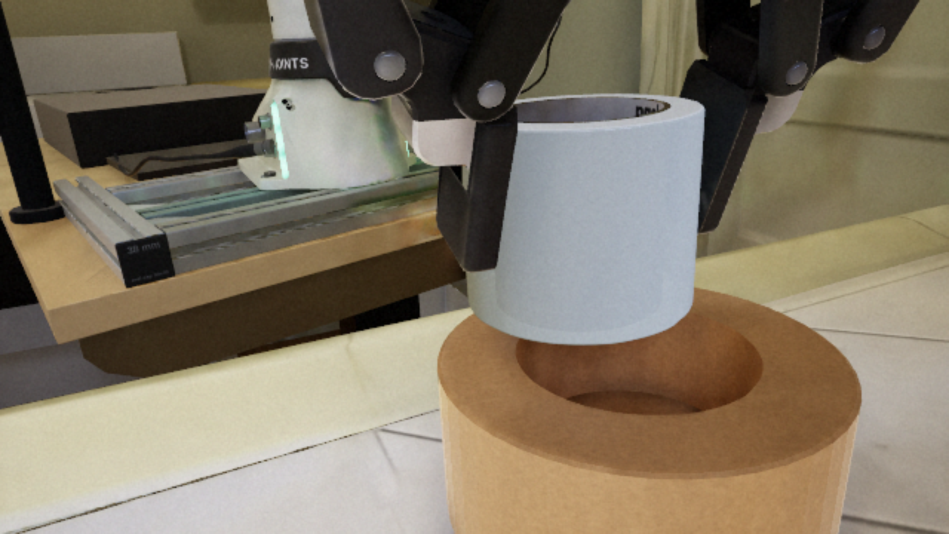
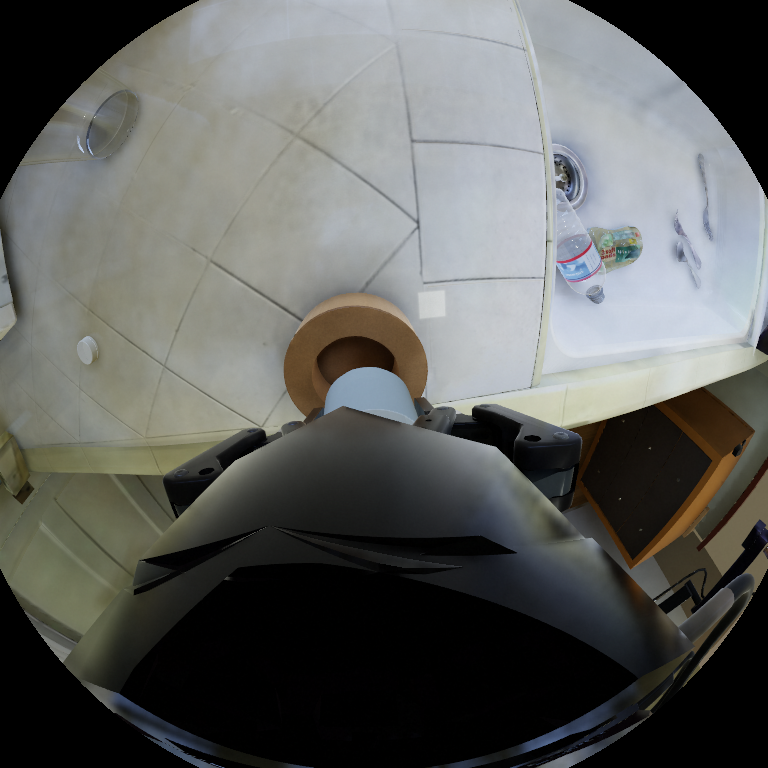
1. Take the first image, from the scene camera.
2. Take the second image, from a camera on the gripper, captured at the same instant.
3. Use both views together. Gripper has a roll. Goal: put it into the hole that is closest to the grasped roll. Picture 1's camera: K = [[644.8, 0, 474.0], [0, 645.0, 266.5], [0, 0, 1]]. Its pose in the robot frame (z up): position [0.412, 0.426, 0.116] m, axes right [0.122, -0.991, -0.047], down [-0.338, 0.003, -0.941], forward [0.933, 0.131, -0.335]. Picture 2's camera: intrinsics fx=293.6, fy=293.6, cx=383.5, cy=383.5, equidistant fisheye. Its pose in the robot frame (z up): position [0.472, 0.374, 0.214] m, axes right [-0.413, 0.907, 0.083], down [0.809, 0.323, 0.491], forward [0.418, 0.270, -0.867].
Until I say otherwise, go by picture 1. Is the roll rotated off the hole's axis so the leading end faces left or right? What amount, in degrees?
right, 1°

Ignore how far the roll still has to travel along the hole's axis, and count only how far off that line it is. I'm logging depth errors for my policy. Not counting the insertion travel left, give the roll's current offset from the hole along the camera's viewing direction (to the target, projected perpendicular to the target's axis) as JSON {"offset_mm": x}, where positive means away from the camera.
{"offset_mm": 10}

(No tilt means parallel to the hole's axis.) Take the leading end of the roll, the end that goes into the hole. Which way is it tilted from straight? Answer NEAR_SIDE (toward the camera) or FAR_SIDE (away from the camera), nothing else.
FAR_SIDE

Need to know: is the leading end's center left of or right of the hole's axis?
left

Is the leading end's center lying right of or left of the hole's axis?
left

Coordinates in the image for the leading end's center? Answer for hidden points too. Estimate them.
(577, 295)

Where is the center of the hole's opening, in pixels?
(634, 350)

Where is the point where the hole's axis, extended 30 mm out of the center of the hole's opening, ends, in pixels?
(638, 233)

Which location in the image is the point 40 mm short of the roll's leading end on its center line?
(576, 141)

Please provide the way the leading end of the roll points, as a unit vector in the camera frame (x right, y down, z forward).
[0.06, 0.93, 0.36]

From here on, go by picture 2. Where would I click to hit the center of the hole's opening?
(355, 377)

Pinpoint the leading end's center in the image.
(368, 405)

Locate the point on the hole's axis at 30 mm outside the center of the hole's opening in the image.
(355, 402)

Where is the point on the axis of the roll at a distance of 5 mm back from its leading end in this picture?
(368, 409)

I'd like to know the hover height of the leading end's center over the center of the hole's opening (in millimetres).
10 mm

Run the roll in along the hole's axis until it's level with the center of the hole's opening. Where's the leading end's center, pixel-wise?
(367, 397)

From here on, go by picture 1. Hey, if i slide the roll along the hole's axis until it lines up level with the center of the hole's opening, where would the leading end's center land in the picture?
(577, 329)

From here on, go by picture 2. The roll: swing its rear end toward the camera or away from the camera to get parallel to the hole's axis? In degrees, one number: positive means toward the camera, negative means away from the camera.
-1
